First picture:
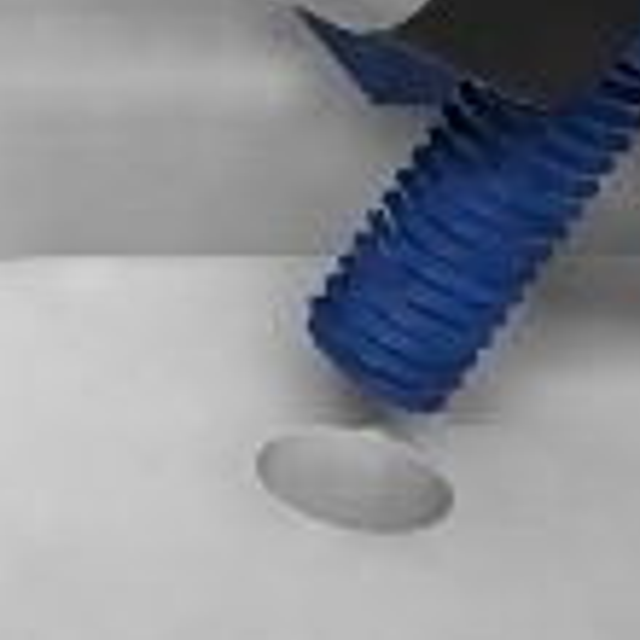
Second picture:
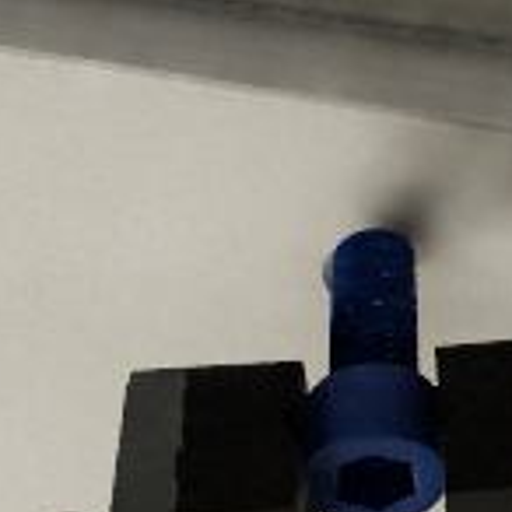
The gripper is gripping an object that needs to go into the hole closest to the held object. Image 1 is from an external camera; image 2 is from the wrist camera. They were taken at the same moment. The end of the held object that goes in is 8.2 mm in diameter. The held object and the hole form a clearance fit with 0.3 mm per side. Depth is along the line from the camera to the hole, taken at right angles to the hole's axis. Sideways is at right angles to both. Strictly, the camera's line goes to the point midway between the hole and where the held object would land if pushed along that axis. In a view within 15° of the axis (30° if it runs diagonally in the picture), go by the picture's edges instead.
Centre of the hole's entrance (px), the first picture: (355, 477)
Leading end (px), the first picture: (373, 360)
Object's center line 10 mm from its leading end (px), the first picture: (486, 196)
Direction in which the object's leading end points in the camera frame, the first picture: [-0.47, 0.81, 0.37]
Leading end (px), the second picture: (373, 255)
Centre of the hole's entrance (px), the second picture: (362, 282)
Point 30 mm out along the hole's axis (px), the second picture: (231, 496)
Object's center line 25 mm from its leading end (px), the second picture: (374, 451)
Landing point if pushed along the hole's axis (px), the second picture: (383, 239)
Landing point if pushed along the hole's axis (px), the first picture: (363, 407)

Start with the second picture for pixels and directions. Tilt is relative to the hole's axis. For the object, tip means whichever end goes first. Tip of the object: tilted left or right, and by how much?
Left by 21°

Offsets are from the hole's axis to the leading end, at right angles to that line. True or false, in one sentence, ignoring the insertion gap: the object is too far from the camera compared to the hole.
False, it is not too far from the camera.

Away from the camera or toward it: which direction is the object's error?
Toward the camera.
